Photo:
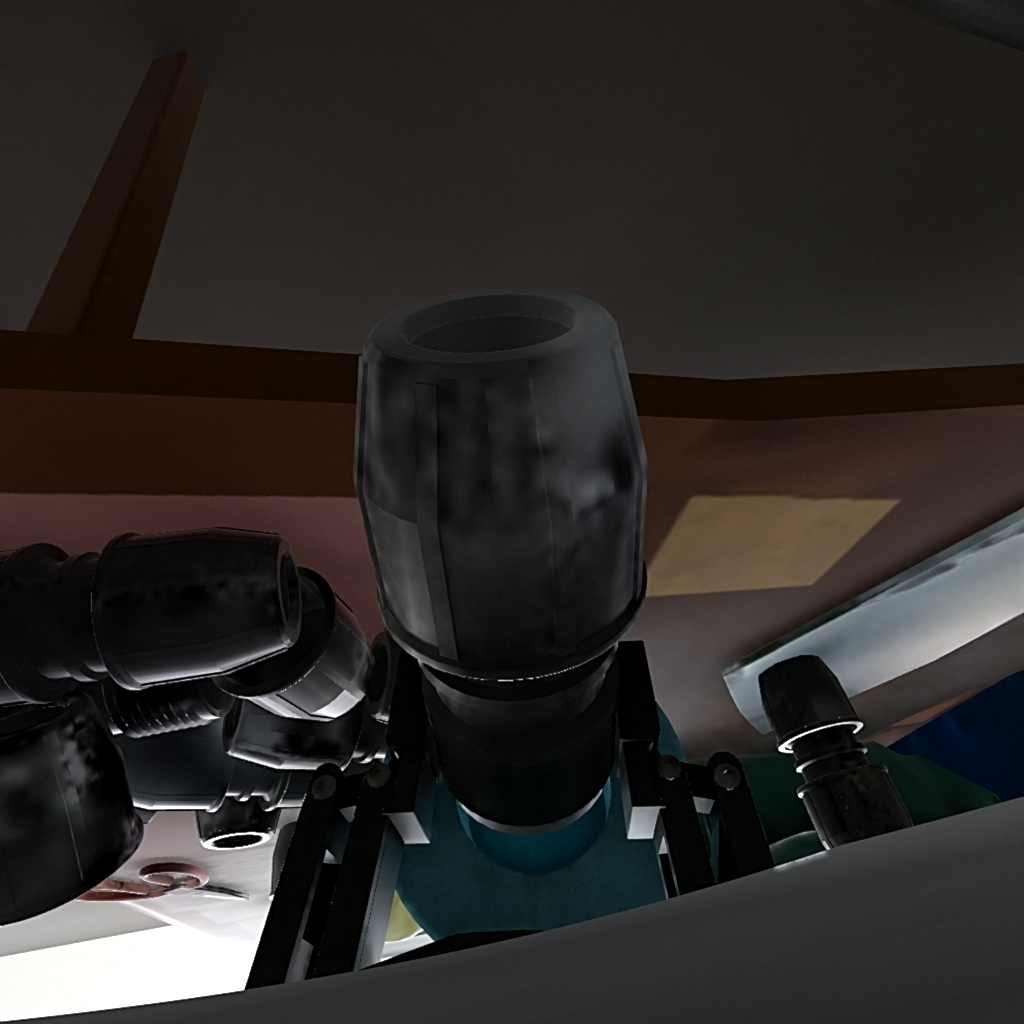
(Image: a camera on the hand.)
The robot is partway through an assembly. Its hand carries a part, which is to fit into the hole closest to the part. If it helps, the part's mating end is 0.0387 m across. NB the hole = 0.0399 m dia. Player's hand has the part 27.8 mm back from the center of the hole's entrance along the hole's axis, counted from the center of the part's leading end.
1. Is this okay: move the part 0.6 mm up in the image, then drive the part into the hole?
No. Tilt the part's back end 19 degrees down in the image, pivoting on its leading end. Then make that move, and push it straight in.
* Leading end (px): [527, 755]
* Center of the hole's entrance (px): [532, 784]
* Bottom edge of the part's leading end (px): [526, 835]
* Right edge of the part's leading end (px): [608, 753]
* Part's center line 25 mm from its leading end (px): [520, 679]
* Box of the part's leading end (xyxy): [446, 691, 608, 834]
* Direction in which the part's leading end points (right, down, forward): [0.07, 0.83, 0.56]
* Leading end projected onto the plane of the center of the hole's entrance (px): [532, 787]
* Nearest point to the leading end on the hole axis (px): [527, 753]
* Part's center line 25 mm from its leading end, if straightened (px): [520, 717]
